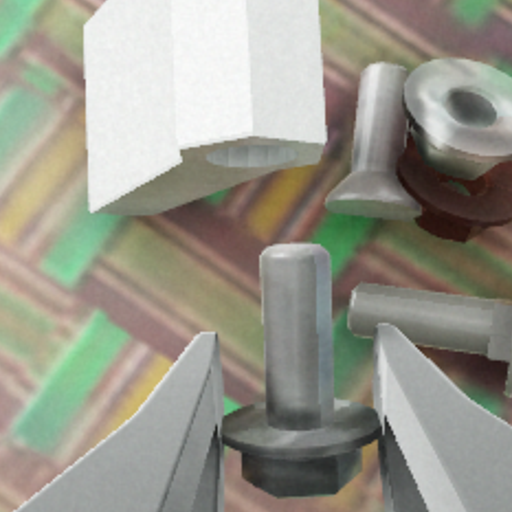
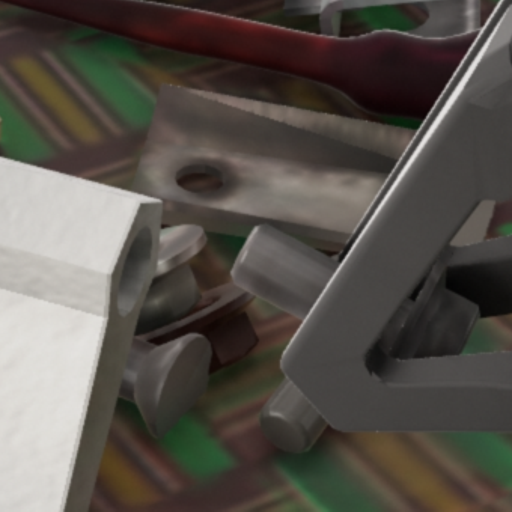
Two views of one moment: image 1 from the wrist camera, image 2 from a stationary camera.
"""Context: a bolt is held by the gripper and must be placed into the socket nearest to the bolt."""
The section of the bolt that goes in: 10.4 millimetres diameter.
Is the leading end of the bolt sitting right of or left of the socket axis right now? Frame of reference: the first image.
Right
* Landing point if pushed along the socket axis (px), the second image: (150, 225)
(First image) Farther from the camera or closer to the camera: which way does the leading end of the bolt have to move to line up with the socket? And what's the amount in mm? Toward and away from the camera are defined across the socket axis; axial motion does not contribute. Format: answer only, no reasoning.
Farther, 4.9 mm
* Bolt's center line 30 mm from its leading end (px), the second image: (419, 343)
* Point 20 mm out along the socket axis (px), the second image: (259, 305)
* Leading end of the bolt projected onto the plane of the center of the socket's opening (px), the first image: (289, 147)
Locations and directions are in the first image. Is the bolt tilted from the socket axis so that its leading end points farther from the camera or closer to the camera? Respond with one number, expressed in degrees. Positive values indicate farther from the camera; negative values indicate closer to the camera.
-15
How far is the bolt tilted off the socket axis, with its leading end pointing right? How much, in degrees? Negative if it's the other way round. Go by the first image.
1
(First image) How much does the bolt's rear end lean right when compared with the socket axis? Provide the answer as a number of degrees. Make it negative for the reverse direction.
-1
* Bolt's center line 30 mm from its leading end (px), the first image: (301, 442)
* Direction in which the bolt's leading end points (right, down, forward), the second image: [-0.88, -0.47, 0.07]
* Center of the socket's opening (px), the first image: (252, 156)
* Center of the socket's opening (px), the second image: (135, 271)
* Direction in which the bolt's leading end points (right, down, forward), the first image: [-0.03, -0.99, -0.15]
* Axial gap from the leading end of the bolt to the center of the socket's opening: 15.0 mm
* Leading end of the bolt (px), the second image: (243, 250)
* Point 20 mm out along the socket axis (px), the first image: (258, 285)
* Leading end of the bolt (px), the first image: (294, 246)
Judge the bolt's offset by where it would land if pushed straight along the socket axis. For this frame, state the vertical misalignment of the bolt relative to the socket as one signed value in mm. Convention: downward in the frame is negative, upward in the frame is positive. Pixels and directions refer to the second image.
+7.4 mm
